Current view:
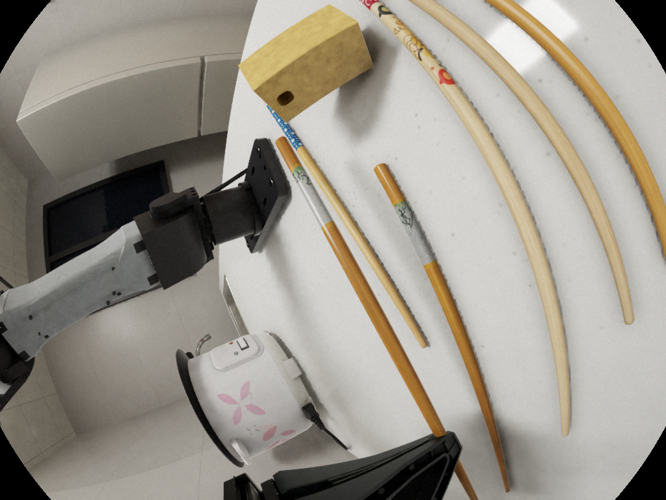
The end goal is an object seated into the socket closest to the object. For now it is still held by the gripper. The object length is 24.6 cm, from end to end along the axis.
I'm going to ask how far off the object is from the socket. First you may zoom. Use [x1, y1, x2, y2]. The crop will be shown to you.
[200, 70, 340, 210]
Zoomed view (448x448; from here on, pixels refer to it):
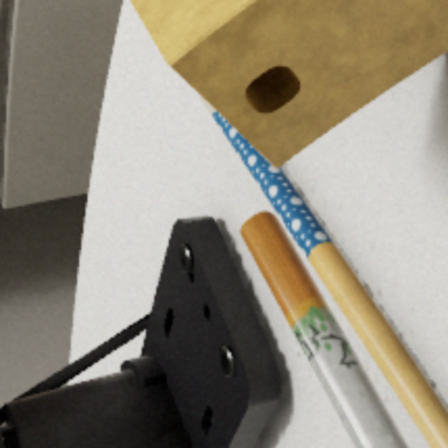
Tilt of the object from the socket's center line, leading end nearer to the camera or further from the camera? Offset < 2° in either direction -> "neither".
neither
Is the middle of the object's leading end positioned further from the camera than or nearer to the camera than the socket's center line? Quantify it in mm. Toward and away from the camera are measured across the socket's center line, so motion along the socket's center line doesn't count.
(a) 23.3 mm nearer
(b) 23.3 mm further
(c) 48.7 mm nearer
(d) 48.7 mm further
b
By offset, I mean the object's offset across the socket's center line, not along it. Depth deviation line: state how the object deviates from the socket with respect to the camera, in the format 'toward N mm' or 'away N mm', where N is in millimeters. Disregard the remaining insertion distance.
away 23.3 mm
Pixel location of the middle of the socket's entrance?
[273, 89]
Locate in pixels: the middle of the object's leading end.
[258, 224]
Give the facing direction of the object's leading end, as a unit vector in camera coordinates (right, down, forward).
[-0.46, -0.86, 0.22]
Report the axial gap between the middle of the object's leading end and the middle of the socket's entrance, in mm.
2.2 mm
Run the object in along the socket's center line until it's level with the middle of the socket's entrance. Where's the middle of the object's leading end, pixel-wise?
[253, 215]
